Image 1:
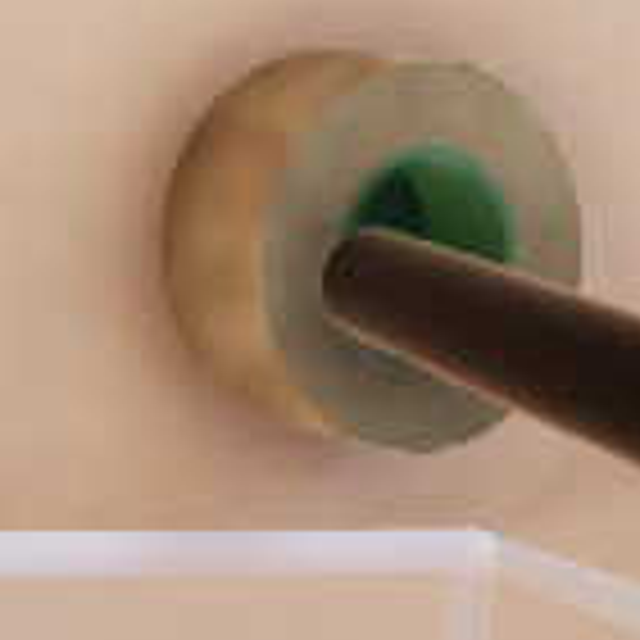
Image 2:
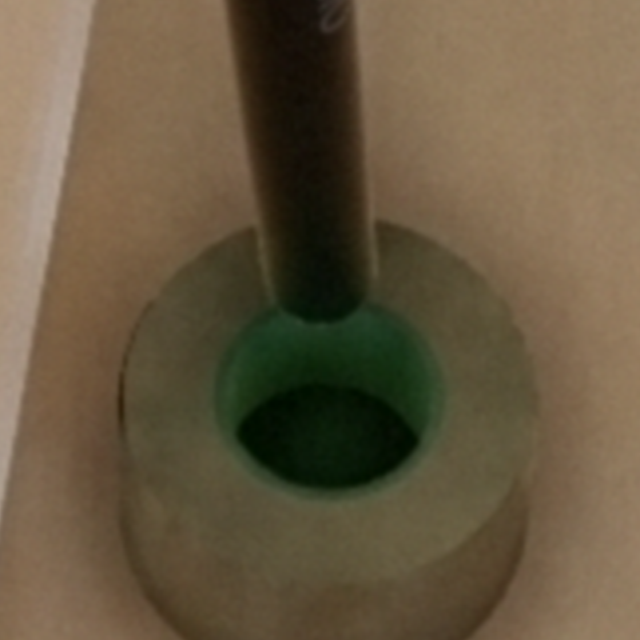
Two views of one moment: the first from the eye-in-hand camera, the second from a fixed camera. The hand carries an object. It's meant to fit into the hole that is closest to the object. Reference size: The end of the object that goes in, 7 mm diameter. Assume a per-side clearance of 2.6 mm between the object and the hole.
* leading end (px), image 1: (355, 275)
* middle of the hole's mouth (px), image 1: (427, 254)
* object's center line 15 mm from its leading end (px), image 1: (474, 324)
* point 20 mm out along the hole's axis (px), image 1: (598, 288)
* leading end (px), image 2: (322, 287)
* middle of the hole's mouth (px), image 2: (329, 396)
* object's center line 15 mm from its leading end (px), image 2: (307, 163)
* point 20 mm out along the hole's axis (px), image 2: (337, 239)
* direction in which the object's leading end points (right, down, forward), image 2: [0.07, 0.49, 0.87]
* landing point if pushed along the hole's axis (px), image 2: (321, 300)
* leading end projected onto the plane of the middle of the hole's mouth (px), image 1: (342, 272)
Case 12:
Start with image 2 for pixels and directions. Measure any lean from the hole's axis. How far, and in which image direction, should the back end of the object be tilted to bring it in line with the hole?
5° to the right
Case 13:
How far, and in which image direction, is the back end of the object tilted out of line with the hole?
5° to the left
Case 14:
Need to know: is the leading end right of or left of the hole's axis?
left
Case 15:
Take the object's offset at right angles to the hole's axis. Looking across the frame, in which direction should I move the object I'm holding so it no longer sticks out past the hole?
To the right.
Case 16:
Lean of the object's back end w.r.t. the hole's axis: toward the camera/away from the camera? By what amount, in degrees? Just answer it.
1° away
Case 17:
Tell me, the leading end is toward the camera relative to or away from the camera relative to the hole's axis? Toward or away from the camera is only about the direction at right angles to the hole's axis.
away
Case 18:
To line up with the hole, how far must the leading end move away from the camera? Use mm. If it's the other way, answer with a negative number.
-6
